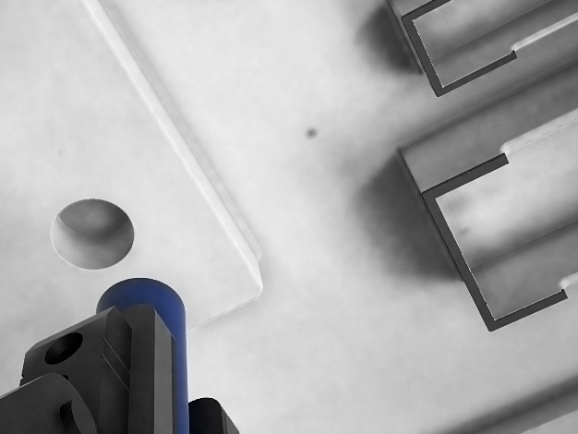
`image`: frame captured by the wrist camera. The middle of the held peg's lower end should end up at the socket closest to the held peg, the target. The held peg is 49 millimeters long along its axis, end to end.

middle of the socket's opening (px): (92, 235)
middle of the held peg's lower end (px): (140, 313)
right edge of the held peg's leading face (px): (185, 314)
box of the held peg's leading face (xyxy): [95, 276, 185, 349]
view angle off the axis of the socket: 31 degrees
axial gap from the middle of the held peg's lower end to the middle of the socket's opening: 30.1 mm
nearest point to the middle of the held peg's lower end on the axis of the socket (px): (88, 321)
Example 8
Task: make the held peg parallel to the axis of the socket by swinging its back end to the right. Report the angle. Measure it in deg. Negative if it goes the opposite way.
+2
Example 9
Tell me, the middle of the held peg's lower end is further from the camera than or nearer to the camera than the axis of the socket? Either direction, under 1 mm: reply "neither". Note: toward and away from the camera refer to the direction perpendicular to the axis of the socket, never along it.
nearer
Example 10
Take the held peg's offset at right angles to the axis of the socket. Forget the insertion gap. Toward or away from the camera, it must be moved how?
Away from the camera
